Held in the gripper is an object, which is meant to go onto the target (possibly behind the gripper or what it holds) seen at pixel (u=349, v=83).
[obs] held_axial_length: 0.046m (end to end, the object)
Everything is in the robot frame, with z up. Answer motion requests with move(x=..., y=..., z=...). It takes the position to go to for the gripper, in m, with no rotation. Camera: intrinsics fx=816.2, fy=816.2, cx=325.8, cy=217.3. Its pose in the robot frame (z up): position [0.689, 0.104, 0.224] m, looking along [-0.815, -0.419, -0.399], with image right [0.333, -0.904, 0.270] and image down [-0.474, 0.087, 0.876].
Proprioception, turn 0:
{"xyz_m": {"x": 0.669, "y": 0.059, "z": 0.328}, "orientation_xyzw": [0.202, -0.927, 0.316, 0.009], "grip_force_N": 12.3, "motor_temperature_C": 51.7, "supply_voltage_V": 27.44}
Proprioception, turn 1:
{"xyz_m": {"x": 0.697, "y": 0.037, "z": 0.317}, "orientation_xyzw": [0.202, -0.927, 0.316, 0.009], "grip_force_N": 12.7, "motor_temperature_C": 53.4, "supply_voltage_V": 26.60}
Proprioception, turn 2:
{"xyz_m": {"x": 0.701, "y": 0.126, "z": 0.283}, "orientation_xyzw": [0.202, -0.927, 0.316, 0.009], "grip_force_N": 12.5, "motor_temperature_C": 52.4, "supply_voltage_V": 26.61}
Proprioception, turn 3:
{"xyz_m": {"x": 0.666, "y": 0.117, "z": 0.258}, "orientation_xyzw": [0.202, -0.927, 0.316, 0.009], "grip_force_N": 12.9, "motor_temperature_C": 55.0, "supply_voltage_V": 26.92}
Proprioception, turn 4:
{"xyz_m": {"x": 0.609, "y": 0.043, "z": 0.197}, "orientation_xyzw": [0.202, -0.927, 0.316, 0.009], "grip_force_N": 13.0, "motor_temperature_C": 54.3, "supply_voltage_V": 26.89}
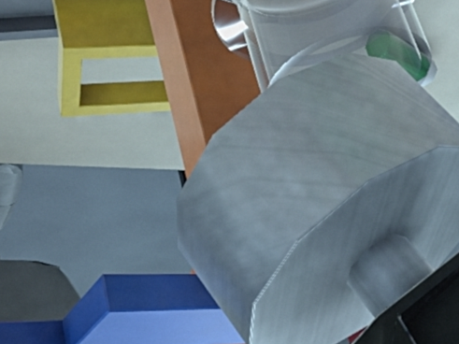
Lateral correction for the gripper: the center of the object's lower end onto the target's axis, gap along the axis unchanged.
move(x=0.614, y=0.034, z=0.197)
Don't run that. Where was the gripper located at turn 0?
{"x": 0.669, "y": 0.059, "z": 0.328}
